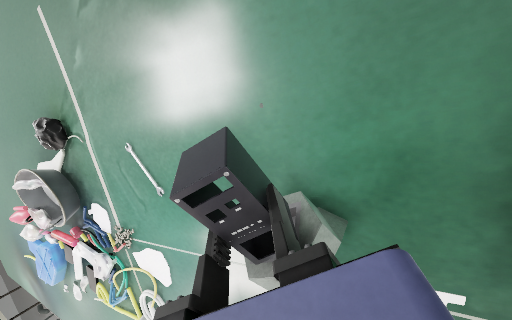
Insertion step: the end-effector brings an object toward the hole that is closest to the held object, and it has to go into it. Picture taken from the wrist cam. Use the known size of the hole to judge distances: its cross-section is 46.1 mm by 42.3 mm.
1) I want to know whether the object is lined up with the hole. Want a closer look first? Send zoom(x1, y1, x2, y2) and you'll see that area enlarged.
zoom(130, 80, 370, 320)
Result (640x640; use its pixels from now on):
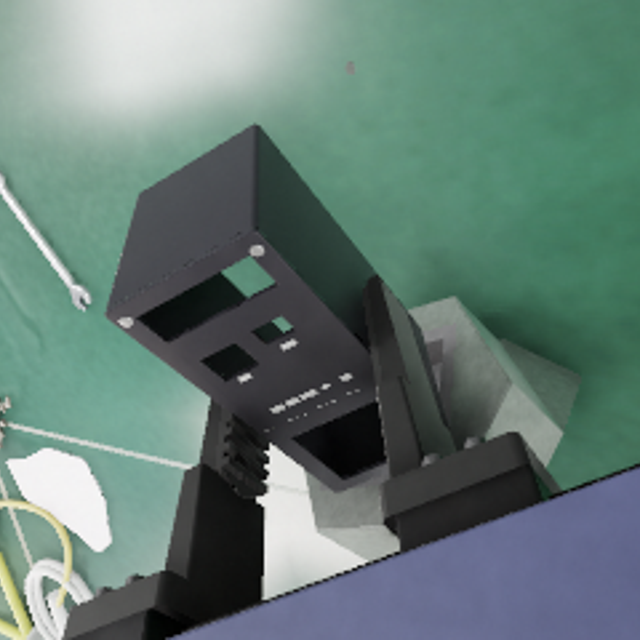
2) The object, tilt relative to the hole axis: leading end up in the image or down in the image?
Down
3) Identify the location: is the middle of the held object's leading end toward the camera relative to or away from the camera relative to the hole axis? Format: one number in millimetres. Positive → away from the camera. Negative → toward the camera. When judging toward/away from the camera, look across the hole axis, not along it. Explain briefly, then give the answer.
Leading end at x=382, y=407, hole at x=389, y=405
Gap along the axis ≈ 19.4 mm
Pushed straight in, it lands at x=416, y=434
Its miss has a component of 38.9 px toward the camera
Scale that way ≈ 2.12 px/mm
Offset = 38.9 / 2.12 = 18.3 mm
Answer: -18.3
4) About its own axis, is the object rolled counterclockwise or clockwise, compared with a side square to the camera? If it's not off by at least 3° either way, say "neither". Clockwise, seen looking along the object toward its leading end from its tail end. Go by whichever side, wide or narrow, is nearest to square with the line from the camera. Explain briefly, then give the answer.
Across its leading end, its midline runs from x=329, y=430 to x=437, y=382
Square to the camera, that would run from x=339, y=454 to x=423, y=361
So it's rolled about 29° clockwise
Answer: Clockwise
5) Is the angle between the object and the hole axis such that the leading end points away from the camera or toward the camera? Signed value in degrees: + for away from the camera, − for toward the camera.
7
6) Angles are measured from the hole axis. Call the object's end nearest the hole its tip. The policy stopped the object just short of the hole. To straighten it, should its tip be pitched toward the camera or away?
Its tip should be pitched toward the camera.
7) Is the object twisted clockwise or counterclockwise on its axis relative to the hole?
Counterclockwise
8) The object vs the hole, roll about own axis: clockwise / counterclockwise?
Counterclockwise
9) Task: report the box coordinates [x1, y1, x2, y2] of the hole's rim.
[332, 338, 443, 474]
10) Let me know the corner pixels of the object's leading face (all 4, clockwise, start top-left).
x=324, y=376, x=422, y=330, x=455, y=445, x=336, y=494
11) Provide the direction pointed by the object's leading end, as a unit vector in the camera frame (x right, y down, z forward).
[0.51, 0.65, 0.56]
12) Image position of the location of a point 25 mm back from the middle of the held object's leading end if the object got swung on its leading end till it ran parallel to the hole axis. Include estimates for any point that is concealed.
x=332, y=368
